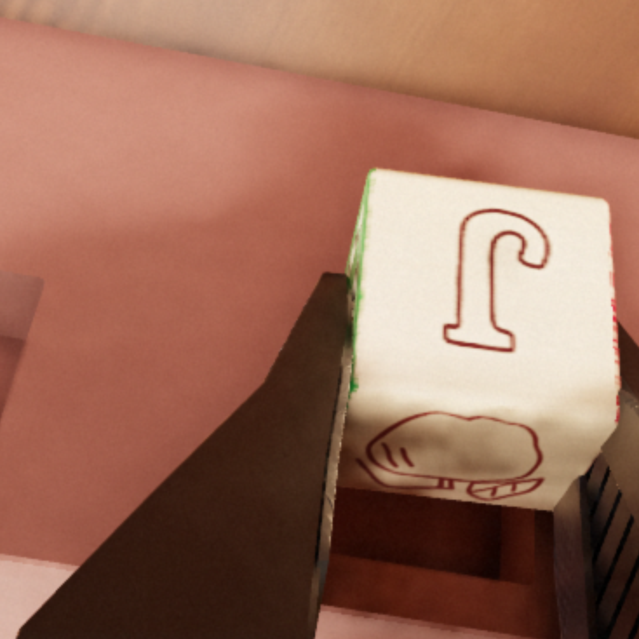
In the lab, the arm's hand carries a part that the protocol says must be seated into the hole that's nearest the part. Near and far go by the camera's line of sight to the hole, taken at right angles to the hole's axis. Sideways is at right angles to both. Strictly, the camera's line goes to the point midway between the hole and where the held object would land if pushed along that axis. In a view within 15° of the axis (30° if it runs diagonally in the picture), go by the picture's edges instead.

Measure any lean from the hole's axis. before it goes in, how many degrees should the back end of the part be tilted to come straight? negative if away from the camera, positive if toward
-4°
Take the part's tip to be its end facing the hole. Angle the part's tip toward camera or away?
toward
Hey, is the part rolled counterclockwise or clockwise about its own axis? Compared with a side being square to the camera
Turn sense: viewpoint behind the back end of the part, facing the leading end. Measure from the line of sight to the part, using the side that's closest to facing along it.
Counterclockwise
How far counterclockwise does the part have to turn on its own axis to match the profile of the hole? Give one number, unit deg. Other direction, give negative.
-2
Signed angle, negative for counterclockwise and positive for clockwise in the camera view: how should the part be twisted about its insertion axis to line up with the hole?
2°
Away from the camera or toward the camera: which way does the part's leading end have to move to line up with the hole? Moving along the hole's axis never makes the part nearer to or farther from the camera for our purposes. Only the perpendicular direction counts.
Toward
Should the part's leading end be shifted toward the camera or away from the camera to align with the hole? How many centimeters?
Toward, 0.7 cm
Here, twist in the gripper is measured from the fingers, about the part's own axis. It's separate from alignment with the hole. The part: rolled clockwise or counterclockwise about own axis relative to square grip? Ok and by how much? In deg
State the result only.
Counterclockwise, 1°
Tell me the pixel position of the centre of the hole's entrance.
(420, 448)
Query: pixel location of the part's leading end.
(445, 391)
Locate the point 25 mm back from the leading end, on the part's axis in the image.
(482, 302)
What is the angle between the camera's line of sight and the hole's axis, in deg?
28°
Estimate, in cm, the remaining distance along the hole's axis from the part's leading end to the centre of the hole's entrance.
0.4 cm
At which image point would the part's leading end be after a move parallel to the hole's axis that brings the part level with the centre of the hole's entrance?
(439, 404)
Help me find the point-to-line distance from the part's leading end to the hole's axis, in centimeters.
0.7 cm
